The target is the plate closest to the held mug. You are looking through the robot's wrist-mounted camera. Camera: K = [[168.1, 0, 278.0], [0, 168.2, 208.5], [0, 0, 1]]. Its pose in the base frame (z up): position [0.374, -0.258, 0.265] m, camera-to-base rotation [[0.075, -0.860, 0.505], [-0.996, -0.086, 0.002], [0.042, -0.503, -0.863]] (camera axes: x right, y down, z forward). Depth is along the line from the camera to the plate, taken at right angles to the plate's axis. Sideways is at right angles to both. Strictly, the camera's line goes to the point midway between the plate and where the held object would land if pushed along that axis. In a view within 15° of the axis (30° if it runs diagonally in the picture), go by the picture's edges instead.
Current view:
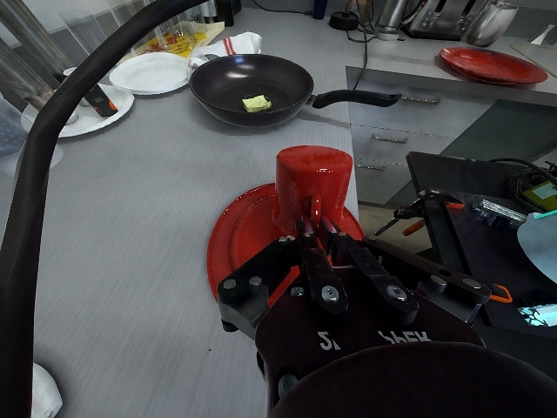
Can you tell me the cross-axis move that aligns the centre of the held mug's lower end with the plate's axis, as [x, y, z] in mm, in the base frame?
[-20.6, 15.1, 0.0]

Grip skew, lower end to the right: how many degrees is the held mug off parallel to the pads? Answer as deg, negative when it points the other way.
0

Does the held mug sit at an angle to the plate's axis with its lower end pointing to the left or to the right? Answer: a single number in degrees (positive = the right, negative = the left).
11

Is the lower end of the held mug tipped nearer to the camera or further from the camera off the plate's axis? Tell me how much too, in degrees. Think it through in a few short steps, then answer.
Lower end at (306, 216)
50 mm back along its center line: (310, 181)
If it were straight, that would be at (315, 194)
The difference has a component of 13.4 px further from the camera
At about 0.7 px/mm, that's 13.4 / 0.7 = 19.1 mm
Its rear end leans asin(19.1 / 50) = 22° that way, so its lower end points nearer to the camera
=> nearer, 22°

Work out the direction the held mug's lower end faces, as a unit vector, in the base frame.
[-0.42, -0.07, -0.90]

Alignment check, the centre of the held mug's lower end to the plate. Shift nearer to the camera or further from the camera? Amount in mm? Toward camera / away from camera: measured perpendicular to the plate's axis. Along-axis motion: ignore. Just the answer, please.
nearer, 24.1 mm

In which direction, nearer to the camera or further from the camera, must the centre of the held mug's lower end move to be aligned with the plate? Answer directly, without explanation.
nearer

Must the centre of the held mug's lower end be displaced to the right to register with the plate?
no

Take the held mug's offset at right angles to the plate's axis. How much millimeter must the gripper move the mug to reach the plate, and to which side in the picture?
8.3 mm to the left

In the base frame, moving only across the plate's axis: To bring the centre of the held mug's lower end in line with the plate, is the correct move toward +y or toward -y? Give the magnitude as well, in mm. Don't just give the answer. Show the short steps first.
Move to the right ≈ -8.3 mm, along [-0.30, -0.95, 0.00]
Move further from the camera ≈ -24.1 mm, along [0.95, -0.30, 0.00]
y: -8.3 × -0.95 + -24.1 × -0.3 = 15.1 mm
=> +y, 15.1 mm

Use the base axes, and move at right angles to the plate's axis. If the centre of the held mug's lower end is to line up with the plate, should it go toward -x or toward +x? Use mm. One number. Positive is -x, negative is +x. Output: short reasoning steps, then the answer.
Move to the right ≈ -8.3 mm, along [-0.30, -0.95, 0.00]
Move further from the camera ≈ -24.1 mm, along [0.95, -0.30, 0.00]
x: -8.3 × -0.3 + -24.1 × 0.95 = -20.4 mm
=> 20.4

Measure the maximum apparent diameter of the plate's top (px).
97 px

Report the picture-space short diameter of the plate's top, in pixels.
91 px

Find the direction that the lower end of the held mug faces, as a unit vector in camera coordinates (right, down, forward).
[0.00, 0.82, 0.57]

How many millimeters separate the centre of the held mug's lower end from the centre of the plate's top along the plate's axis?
Can't tell exactly at this size: probably 23 to 49 mm. A closer look would settle it.

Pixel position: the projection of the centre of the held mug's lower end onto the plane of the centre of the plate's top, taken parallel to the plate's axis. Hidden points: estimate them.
(301, 229)
